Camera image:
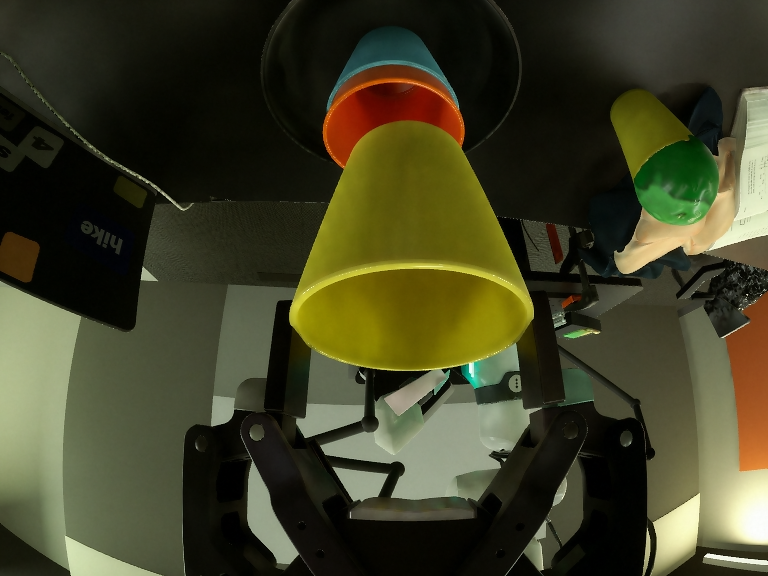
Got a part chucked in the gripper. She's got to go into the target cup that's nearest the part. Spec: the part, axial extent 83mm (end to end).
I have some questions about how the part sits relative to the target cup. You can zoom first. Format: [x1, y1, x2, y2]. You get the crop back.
[210, 0, 670, 460]
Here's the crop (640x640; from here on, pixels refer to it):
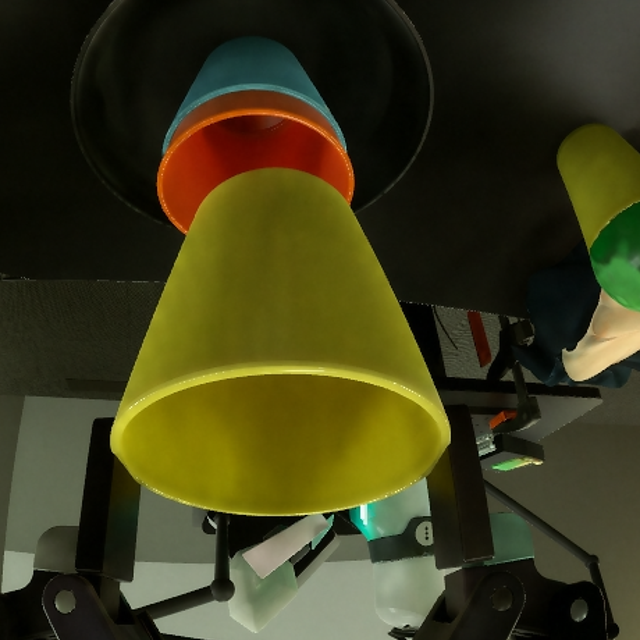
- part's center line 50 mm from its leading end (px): (278, 350)
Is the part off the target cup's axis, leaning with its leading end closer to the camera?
no
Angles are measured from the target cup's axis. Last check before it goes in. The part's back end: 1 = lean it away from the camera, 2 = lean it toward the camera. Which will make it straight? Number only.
1
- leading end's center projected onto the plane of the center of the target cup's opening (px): (270, 175)
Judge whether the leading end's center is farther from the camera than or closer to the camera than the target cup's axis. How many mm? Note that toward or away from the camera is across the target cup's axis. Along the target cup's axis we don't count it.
closer, 8.1 mm
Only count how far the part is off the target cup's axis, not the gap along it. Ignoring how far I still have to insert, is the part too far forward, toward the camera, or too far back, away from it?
It's too far forward.
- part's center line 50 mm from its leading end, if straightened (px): (281, 364)
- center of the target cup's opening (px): (255, 191)
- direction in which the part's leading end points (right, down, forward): [0.02, -0.85, 0.52]
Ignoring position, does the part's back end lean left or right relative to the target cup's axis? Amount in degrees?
left, 1°
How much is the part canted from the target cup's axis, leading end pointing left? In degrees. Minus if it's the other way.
-1
